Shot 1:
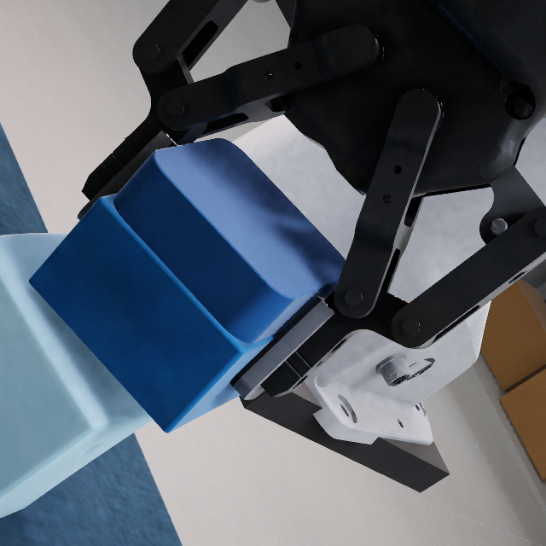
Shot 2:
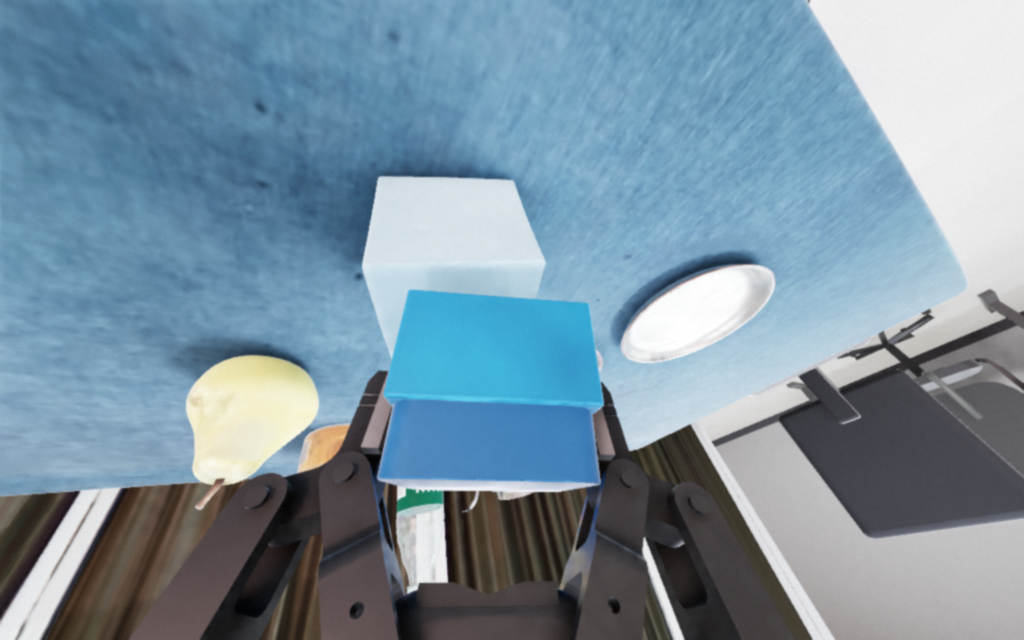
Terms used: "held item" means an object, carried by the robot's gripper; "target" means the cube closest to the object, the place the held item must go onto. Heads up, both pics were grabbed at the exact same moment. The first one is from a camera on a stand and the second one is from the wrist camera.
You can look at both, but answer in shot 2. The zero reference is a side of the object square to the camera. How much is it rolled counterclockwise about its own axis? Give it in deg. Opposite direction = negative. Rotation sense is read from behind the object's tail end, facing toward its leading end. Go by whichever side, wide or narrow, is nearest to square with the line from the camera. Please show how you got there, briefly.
Across its leading end, its midline runs from [420, 334] to [566, 343]
Square to the camera, that would run from [421, 335] to [567, 341]
So it's rolled about 3° clockwise
Final answer: -3
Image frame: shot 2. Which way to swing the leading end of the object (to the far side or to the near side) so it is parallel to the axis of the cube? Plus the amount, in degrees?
7 degrees to the far side
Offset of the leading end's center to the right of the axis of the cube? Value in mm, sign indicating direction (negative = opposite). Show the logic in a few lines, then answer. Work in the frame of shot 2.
Leading end at [495, 338], cube at [459, 325]
Gap along the axis ≈ 11.7 mm
Pushed straight on, it lands at [491, 318]
Its miss has a component of 32.7 px right
Scale that way ≈ 2.24 px/mm
Offset = 32.7 / 2.24 = 14.6 mm
Final answer: +14.6
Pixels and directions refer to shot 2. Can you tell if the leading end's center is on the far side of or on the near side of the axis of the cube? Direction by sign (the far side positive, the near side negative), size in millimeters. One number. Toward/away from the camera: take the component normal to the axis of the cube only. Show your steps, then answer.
Shot 2: leading end at [495, 338], cube at [459, 325]
Shot 1: leading end at [142, 337], cube at [85, 320]
Let g be the gap along the axis, d the offset away from shot 2's camera, and s the offset to the right in shot 2
s ≈ 14.6 mm
In shot 2 it looks 7.2 mm out along the axis: 0.78 g + 0.62 d - 0.04 s = 7.2
In shot 1 it looks 11.4 mm out along the axis: 0.93 g - 0.36 d - 0.02 s = 11.4
Solving: g = 11.7 mm, d = -2.2 mm
Final answer: -2.2
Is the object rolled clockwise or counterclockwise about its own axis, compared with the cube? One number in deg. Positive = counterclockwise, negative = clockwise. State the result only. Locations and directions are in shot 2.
+2
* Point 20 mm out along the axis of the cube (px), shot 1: [135, 285]
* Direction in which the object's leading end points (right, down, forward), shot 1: [-0.63, 0.68, 0.37]
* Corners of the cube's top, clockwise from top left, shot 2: [360, 269], [544, 264], [519, 359], [394, 372]
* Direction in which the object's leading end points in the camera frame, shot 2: [0.01, -0.85, 0.53]
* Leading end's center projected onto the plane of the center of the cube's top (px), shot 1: [113, 357]
